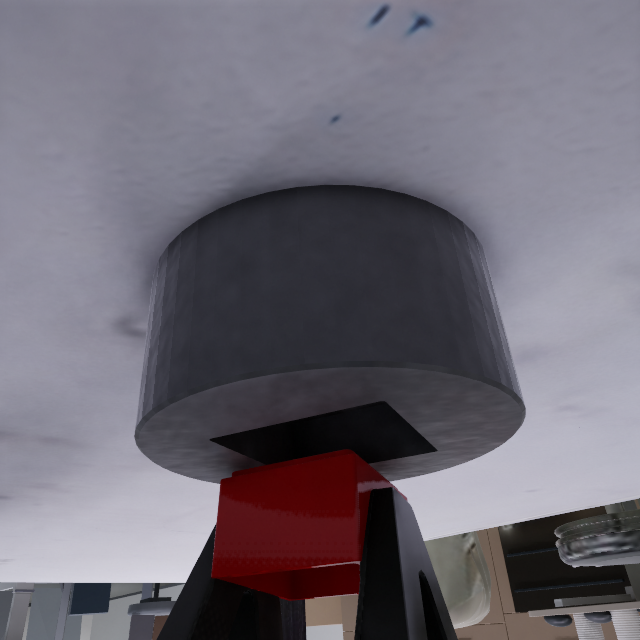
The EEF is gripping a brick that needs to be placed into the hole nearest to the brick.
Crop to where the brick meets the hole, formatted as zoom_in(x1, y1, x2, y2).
zoom_in(100, 250, 490, 640)
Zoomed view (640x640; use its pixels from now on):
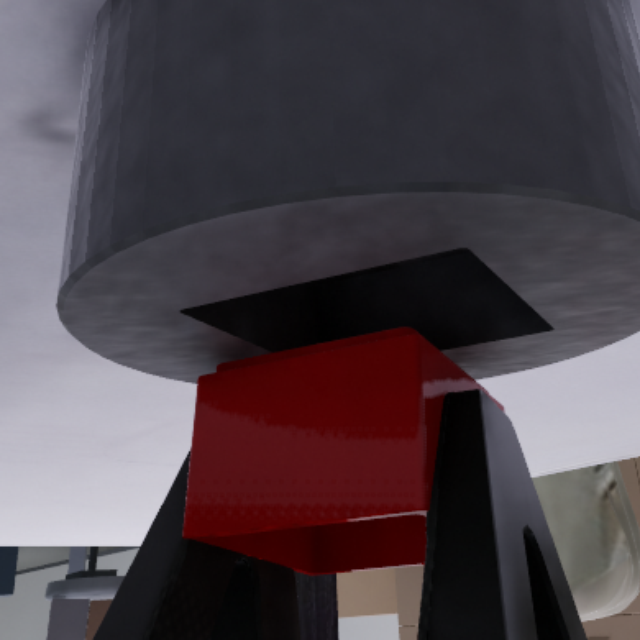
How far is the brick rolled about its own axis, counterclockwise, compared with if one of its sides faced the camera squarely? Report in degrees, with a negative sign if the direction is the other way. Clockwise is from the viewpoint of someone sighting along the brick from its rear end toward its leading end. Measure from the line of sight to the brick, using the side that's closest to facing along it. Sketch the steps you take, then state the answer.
Across its leading end, its midline runs from [269, 393] to [454, 359]
Square to the camera, that would run from [254, 378] to [461, 376]
So it's rolled about 27° counterclockwise
=> 27
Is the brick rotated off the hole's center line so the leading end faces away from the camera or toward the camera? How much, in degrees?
Away, 6°
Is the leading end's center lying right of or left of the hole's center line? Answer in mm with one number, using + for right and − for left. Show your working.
Leading end at [357, 377], hole at [379, 321]
Gap along the axis ≈ 1.8 mm
Pushed straight in, it lands at [357, 364]
Its miss has a component of 24.8 px left
Scale that way ≈ 7.84 px/mm
Offset = 24.8 / 7.84 = 3.2 mm
=> -3.2
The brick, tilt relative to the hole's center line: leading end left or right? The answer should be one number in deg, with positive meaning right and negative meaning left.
3
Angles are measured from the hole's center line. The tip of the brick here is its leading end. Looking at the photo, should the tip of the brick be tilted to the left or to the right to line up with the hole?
To the left.
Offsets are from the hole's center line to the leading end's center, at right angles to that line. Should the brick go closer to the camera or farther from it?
Closer
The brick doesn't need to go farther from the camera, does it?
No, it doesn't.
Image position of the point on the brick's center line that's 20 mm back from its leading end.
[359, 537]
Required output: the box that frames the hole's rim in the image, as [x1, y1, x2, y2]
[176, 246, 555, 372]
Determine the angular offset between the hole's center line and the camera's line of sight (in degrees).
73°
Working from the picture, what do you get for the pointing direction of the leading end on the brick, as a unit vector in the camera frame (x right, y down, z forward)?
[-0.01, -0.81, 0.58]
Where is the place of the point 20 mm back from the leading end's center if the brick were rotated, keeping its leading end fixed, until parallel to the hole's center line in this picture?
[366, 539]
